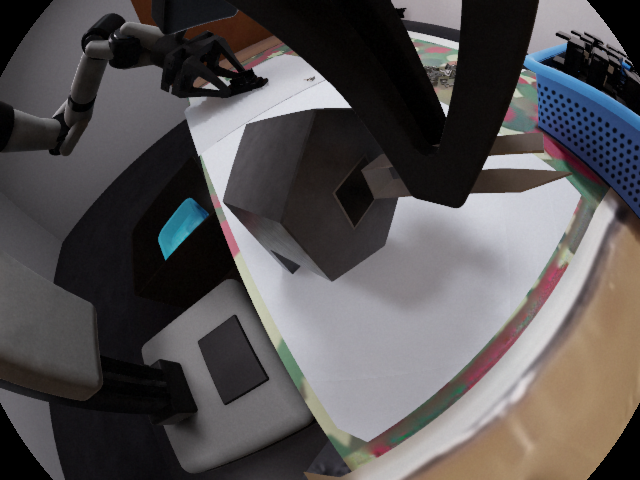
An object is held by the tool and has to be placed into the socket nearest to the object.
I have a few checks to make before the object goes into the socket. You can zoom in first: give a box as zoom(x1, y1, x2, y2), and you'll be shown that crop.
zoom(290, 100, 450, 260)
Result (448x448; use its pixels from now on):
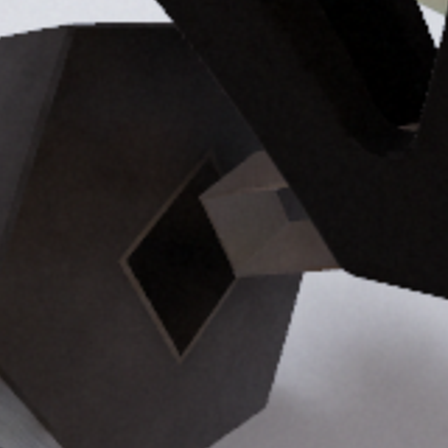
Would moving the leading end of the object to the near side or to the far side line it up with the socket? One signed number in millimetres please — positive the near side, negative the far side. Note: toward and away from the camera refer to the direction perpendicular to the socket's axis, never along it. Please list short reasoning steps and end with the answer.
Leading end at (245, 212), socket at (195, 257)
Gap along the axis ≈ 2.5 mm
Pushed straight in, it lands at (228, 210)
Its miss has a component of 26.0 px to the far side
Scale that way ≈ 5.03 px/mm
Offset = 26.0 / 5.03 = 5.2 mm
Answer: 5.2
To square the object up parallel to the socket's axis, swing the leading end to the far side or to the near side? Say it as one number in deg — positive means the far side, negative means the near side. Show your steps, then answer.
If it were straight, the object would be seen about 57° from end-on
It's seen about 49° from end-on
Its tail end leans 57 - 49 = 8° to the near side, so its leading end points to the far side
Answer: -8
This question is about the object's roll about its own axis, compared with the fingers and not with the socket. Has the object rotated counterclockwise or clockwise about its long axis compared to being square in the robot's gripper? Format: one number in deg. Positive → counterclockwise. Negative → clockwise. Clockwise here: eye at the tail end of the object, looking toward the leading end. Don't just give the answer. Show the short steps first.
Across its leading end, its midline runs from (227, 173) to (262, 250)
Square in the fingers, that would run from (227, 172) to (262, 250)
So it's rolled about 1° counterclockwise
Answer: 1
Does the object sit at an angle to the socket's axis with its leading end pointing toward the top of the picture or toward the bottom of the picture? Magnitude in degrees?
Down, 12 degrees
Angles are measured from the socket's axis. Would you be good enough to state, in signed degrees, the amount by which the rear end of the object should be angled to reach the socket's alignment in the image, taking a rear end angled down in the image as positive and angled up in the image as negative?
+12°
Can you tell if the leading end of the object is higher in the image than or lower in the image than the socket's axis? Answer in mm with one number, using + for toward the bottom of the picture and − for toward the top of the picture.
-6.0
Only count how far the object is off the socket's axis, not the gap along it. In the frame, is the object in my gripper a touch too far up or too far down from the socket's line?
up
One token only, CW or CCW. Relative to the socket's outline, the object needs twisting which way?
CCW
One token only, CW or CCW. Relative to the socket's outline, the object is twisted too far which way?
CW
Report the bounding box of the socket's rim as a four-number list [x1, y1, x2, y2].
[125, 156, 251, 356]
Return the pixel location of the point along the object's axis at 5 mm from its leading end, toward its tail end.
(278, 207)
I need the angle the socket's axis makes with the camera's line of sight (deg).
53 degrees
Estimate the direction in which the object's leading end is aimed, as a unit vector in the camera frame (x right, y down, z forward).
[-0.57, -0.07, 0.82]
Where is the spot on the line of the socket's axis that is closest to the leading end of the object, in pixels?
(213, 260)
